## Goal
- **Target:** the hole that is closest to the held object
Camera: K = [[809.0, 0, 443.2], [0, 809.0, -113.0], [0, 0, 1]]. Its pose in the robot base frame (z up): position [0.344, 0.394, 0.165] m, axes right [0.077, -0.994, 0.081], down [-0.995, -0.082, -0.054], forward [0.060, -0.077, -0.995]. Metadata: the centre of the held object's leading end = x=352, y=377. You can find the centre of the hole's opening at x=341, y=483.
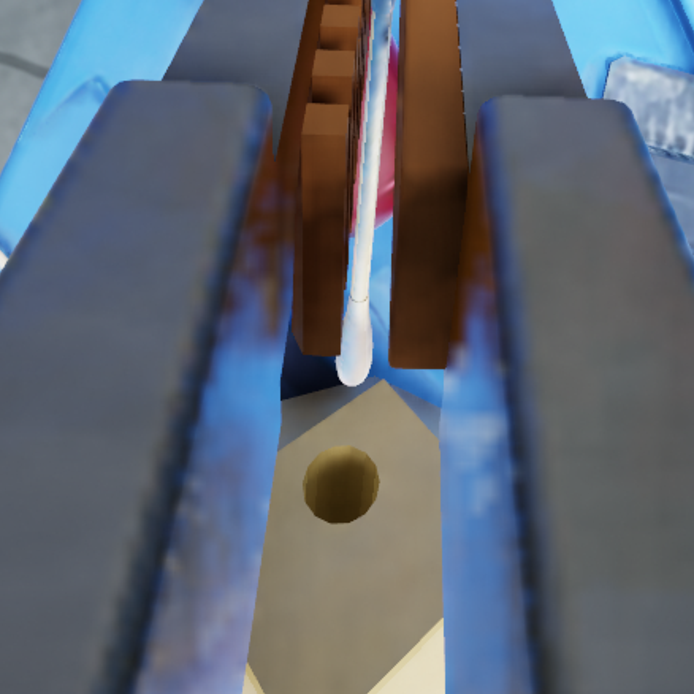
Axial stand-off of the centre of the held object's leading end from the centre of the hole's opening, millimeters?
21 mm
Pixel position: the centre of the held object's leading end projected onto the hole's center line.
x=351, y=365
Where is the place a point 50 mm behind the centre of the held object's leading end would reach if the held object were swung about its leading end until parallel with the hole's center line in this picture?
x=383, y=18
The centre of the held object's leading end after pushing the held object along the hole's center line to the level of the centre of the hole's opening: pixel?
x=341, y=495
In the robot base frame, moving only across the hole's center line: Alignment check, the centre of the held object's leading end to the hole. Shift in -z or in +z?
-z
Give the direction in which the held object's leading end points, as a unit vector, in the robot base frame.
[-0.88, -0.01, -0.47]
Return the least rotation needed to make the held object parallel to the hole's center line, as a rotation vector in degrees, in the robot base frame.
[0, 7, 0]
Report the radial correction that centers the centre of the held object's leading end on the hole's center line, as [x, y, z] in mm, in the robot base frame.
[0.6, 0.2, -1.6]
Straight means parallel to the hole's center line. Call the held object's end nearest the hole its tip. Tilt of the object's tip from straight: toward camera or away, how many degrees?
Away, 7°
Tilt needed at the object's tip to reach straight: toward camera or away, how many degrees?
Toward, 7°
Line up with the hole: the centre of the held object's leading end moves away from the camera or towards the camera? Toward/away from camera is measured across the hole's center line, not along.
away
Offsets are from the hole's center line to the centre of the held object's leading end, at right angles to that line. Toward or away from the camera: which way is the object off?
Toward the camera
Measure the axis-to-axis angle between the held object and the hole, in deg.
7 deg
